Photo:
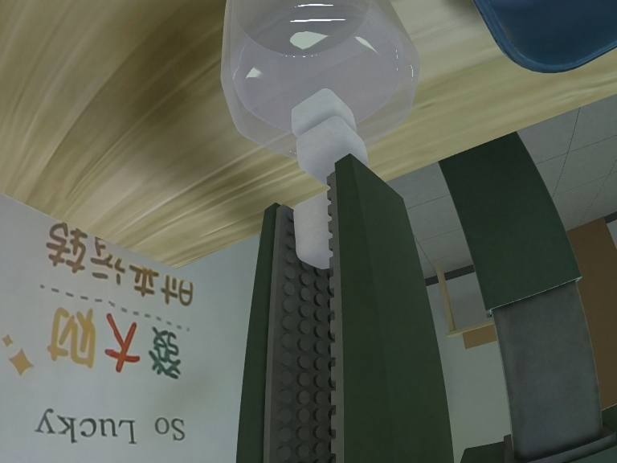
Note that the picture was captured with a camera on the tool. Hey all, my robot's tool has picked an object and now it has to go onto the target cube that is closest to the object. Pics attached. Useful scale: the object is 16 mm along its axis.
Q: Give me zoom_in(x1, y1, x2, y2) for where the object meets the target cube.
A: zoom_in(220, 100, 390, 270)
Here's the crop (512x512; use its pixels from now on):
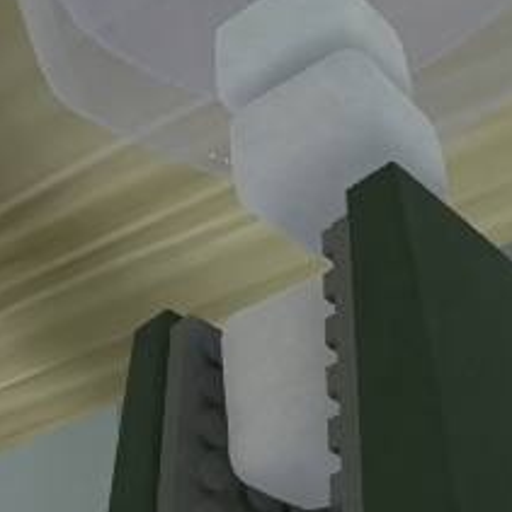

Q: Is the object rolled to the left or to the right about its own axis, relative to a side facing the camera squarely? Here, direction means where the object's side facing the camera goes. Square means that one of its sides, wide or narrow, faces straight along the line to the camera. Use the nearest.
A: left

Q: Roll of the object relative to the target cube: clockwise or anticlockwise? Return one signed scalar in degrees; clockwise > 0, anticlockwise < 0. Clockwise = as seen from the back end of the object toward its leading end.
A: 1

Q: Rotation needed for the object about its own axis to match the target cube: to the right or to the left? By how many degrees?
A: left, 1 deg

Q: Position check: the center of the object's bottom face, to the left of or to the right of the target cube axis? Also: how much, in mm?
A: left, 3 mm

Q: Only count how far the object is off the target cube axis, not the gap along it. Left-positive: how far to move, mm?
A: -3 mm

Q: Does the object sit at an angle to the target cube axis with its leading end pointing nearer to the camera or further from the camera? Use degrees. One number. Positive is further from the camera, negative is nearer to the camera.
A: 0
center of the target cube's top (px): (348, 210)
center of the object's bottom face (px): (325, 306)
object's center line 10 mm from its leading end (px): (338, 408)
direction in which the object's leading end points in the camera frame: [-0.08, -0.89, 0.45]
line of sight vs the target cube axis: 53 deg
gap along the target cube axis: 10 mm
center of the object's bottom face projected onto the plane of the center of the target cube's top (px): (311, 216)
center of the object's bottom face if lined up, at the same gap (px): (364, 300)
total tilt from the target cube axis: 1 deg
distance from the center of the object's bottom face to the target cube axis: 3 mm
